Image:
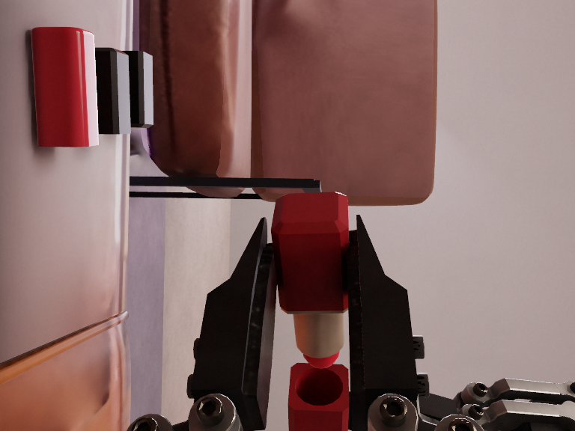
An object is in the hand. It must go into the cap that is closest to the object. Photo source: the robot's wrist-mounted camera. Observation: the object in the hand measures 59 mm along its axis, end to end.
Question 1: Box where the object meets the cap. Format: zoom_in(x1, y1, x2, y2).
zoom_in(220, 181, 470, 431)
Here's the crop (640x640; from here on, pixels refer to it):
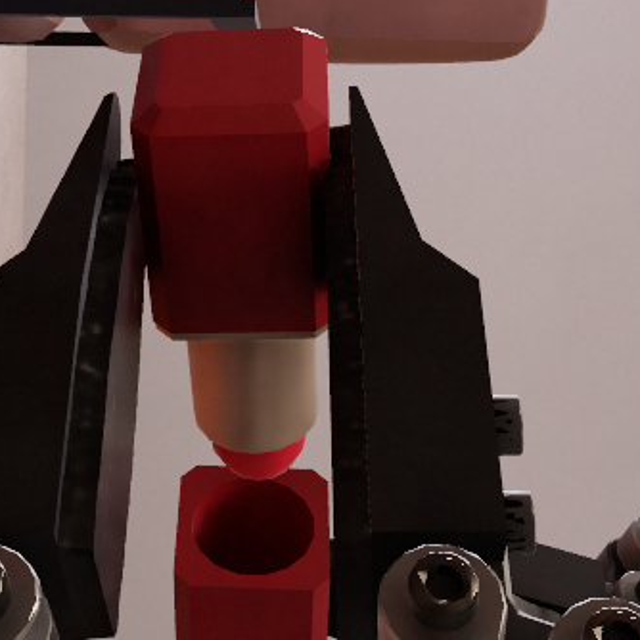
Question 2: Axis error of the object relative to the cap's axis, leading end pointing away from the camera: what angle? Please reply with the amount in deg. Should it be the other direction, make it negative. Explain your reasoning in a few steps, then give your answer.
Leading end at [260, 462]
50 mm back along its center line: [235, 137]
If it were straight, that would be at [264, 146]
The difference has a component of 9.4 px away from the camera
At about 5.4 px/mm, that's 9.4 / 5.4 = 1.7 mm
Its rear end leans asin(1.7 / 50) = 2° that way, so its leading end points toward the camera
Answer: -2
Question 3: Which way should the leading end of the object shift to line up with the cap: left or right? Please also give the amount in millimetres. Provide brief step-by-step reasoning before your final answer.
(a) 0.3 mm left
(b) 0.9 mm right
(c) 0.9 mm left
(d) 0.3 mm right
Leading end at [260, 462], cap at [253, 525]
Gap along the axis ≈ 17.1 mm
Pushed straight in, it lands at [259, 551]
Its miss has a component of 6.4 px right
Scale that way ≈ 7.45 px/mm
Offset = 6.4 / 7.45 = 0.9 mm
Answer: c
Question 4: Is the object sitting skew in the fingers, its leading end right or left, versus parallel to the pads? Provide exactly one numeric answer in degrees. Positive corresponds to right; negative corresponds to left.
0
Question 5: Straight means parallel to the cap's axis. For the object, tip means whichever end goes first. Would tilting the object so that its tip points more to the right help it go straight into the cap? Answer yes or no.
no
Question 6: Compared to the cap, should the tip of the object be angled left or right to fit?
Left.
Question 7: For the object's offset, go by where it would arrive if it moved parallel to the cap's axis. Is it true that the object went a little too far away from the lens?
No
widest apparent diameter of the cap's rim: 123 px
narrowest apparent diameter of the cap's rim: 97 px
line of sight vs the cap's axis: 40°
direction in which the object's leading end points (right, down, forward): [0.08, 0.84, 0.53]
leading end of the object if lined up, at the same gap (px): [254, 436]
